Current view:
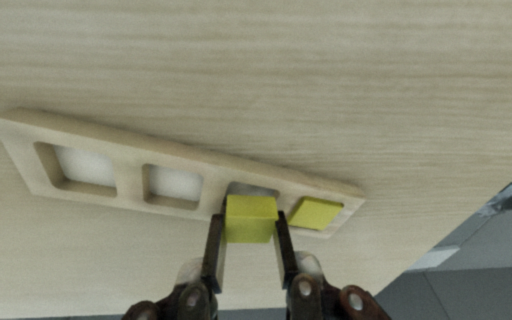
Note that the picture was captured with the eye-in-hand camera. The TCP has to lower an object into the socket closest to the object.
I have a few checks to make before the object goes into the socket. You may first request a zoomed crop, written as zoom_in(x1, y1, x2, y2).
zoom_in(220, 150, 340, 270)
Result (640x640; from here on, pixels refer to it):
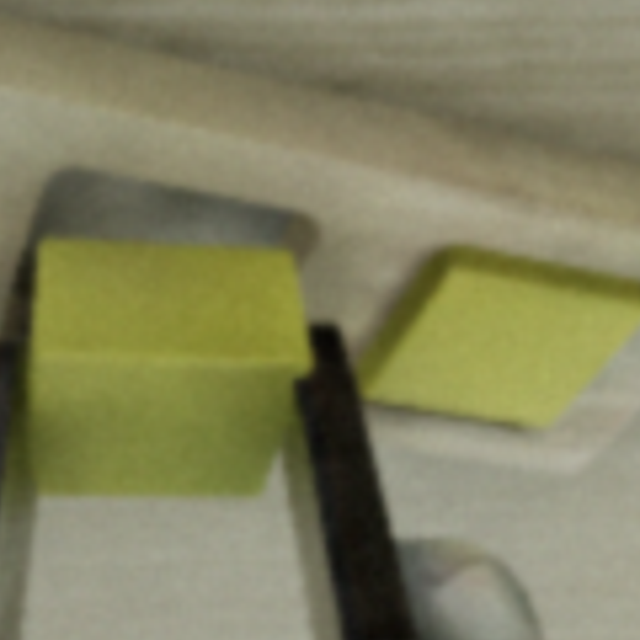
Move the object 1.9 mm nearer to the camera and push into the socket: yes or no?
No. Swing the object's back end 3° nearer to the camera, pivoting on its leading end. Twist it 10° clockwise, as seen from its back end. Then make that move, and slide it straight in.
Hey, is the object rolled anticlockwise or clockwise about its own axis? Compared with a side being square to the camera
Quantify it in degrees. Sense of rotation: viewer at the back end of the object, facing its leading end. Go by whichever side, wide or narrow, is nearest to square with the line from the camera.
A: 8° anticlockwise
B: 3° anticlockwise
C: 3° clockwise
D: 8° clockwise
D
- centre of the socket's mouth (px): (153, 286)
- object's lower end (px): (154, 315)
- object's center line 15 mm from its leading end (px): (157, 424)
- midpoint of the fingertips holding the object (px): (155, 370)
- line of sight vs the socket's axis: 50°
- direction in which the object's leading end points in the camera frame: [-0.06, -0.63, 0.78]
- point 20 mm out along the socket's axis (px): (154, 424)
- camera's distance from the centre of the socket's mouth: 12.7 cm
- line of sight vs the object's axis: 55°
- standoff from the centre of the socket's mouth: 3.2 mm
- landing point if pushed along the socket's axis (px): (153, 296)
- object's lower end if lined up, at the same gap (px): (153, 306)
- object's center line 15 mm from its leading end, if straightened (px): (155, 420)
